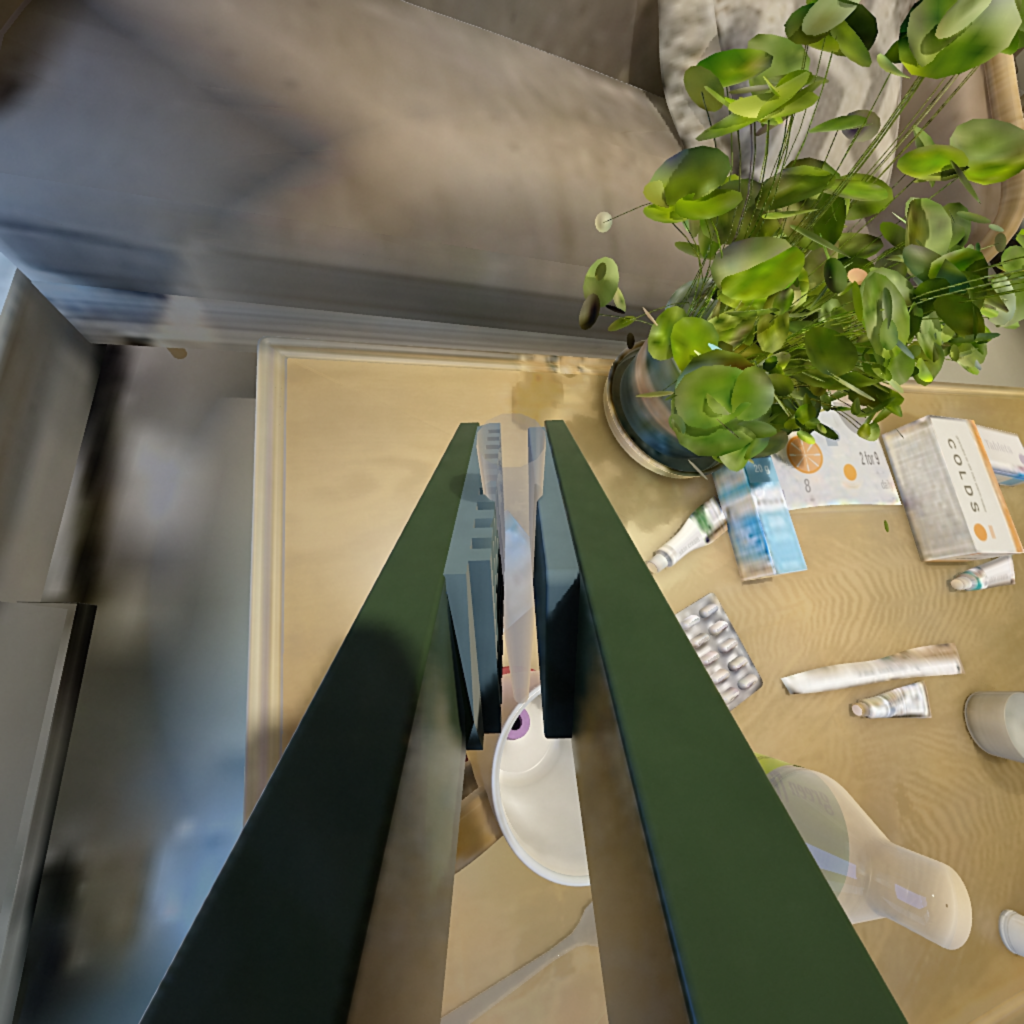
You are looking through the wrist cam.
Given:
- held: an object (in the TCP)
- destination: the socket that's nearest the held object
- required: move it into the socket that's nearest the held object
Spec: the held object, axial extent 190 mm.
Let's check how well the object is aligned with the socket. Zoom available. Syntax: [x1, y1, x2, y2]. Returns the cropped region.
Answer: [470, 670, 570, 770]
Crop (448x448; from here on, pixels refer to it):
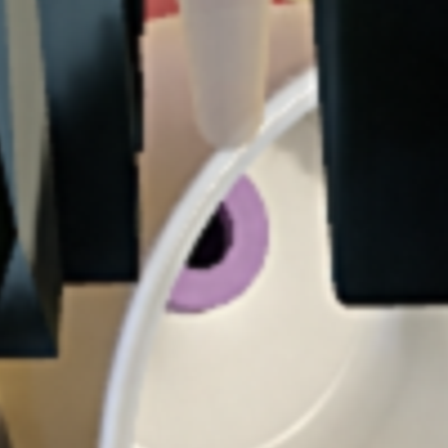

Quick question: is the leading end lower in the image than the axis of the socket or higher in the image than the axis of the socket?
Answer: higher

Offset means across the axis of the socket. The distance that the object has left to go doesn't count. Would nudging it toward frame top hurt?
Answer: Yes

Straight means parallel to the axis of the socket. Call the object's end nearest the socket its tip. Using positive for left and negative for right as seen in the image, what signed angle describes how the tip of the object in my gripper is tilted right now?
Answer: -3.9°

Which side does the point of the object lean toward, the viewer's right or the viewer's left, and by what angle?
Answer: The viewer's right, 3.9°

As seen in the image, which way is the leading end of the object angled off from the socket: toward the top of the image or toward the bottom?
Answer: bottom

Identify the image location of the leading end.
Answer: (229, 114)

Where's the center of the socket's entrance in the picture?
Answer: (199, 231)

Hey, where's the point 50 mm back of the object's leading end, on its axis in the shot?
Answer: (226, 32)

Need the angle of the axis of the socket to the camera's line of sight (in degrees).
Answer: 4.1°

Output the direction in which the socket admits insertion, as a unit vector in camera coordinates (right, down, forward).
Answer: [-0.05, 0.48, 0.88]

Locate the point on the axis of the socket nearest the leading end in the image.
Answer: (236, 189)

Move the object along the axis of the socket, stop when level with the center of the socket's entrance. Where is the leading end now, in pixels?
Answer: (194, 173)
